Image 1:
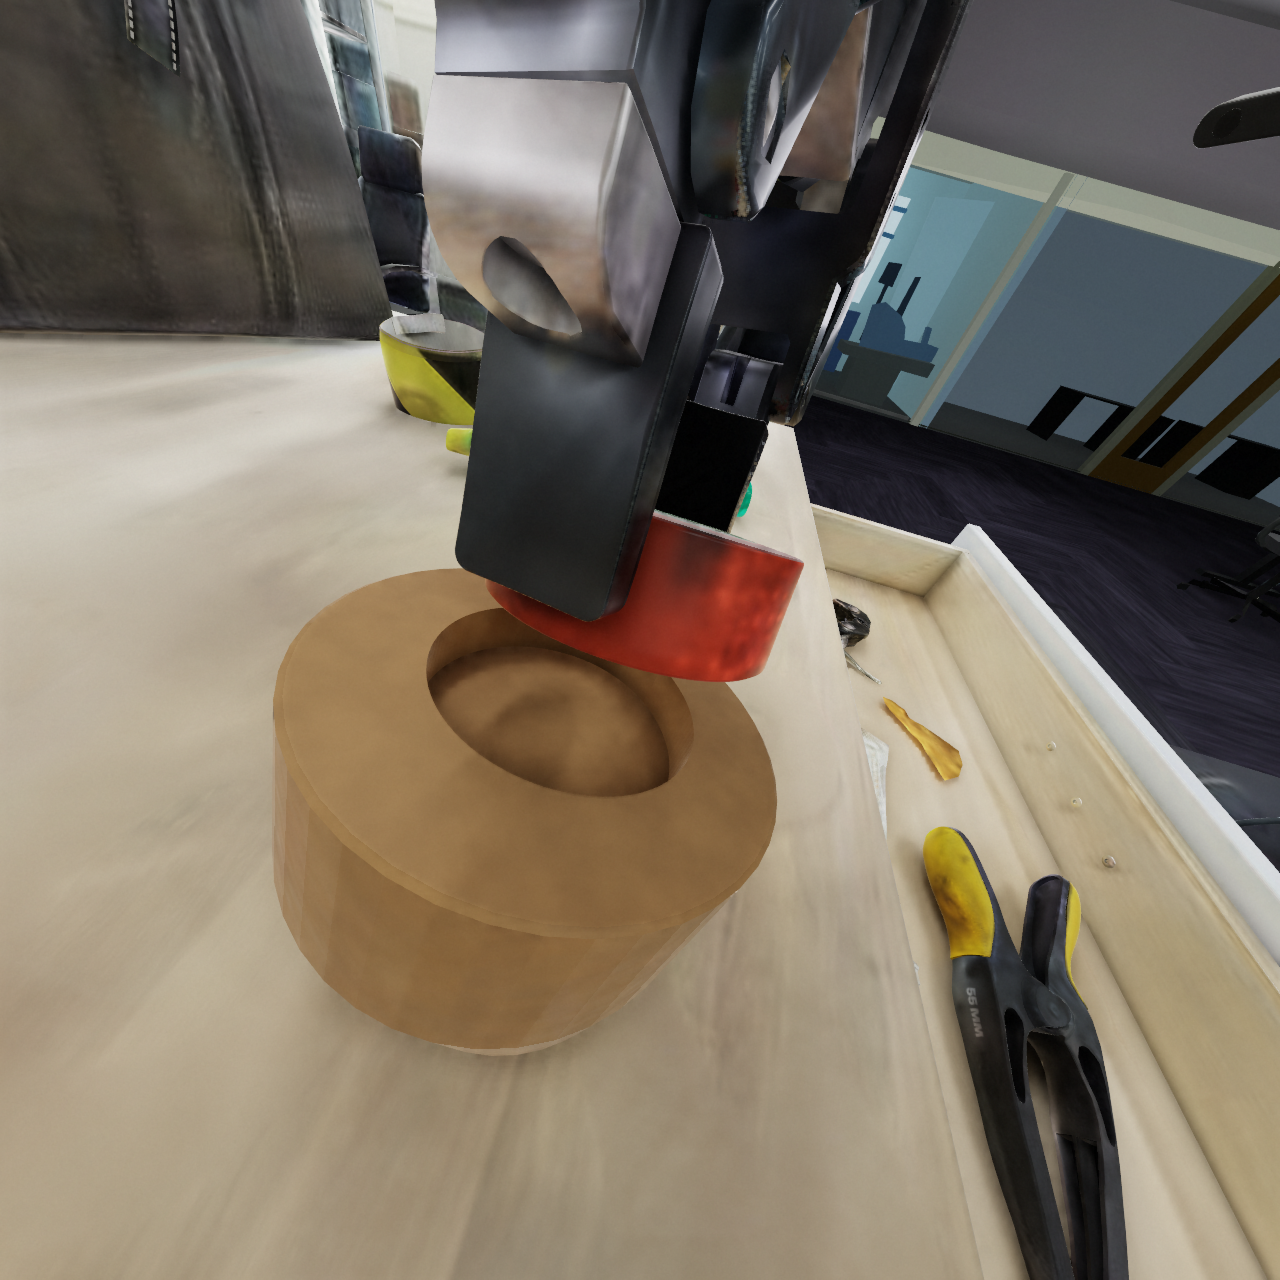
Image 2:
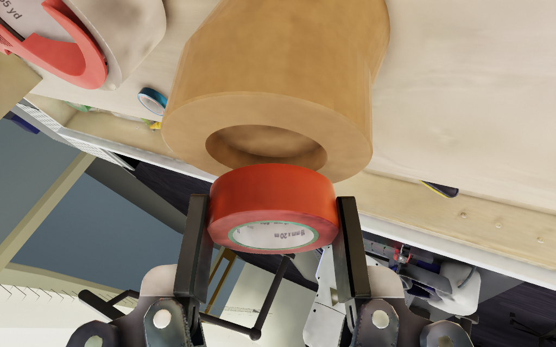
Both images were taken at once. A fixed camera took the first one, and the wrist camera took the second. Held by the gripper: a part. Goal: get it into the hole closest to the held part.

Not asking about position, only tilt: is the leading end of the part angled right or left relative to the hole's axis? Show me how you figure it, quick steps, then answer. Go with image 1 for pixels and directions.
Leading end at (630, 613)
10 mm back along its center line: (646, 563)
If it were straight, that would be at (652, 567)
The difference has a component of 6.8 px left
At about 5.55 px/mm, that's 6.8 / 5.55 = 1.2 mm
Its back end leans asin(1.2 / 10) = 7° that way, so its leading end points right
Answer: Right
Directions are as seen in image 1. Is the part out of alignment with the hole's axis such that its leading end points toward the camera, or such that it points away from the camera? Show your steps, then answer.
Leading end at (630, 613)
10 mm back along its center line: (646, 563)
If it were straight, that would be at (652, 567)
The difference has a component of 2.4 px away from the camera
At about 1.61 px/mm, that's 2.4 / 1.61 = 1.5 mm
Its back end leans asin(1.5 / 10) = 9° that way, so its leading end points toward the camera
Answer: Toward
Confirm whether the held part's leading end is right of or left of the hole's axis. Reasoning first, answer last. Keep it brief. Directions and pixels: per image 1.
Leading end at (630, 613), hole at (575, 680)
Gap along the axis ≈ 16.7 mm
Pushed straight in, it lands at (598, 680)
Its miss has a component of 21.5 px right
Scale that way ≈ 4.93 px/mm
Offset = 21.5 / 4.93 = 4.4 mm
Answer: Right
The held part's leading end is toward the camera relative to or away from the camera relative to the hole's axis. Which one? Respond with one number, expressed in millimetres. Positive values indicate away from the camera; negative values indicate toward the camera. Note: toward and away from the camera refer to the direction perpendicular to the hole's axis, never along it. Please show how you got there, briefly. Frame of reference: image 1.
Image 1: leading end at (630, 613), hole at (575, 680)
Image 2: leading end at (272, 194), hole at (266, 155)
Let g be the gap along the axis, d the offset away from image 1's camera, and s the offset to the right in image 1
s ≈ 4.4 mm
In image 1 it looks 15.5 mm out along the axis: 0.82 g + 0.58 d - 0.02 s = 15.5
In image 2 it looks 4.8 mm across the axis (right is positive): 0.92 d + 0.39 s = 4.8
Solving: g = 16.6 mm, d = 3.4 mm
Answer: 3.4
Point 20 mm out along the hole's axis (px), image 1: (612, 595)
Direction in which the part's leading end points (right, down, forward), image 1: [-0.30, 0.90, 0.31]
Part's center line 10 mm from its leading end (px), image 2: (272, 216)
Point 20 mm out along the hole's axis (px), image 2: (261, 199)
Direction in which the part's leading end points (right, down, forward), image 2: [-0.01, -0.86, 0.51]
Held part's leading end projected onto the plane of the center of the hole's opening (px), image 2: (276, 159)
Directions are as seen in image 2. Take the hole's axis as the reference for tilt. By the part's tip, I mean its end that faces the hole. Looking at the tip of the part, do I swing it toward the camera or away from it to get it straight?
Toward
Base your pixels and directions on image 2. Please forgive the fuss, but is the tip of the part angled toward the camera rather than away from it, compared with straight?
No
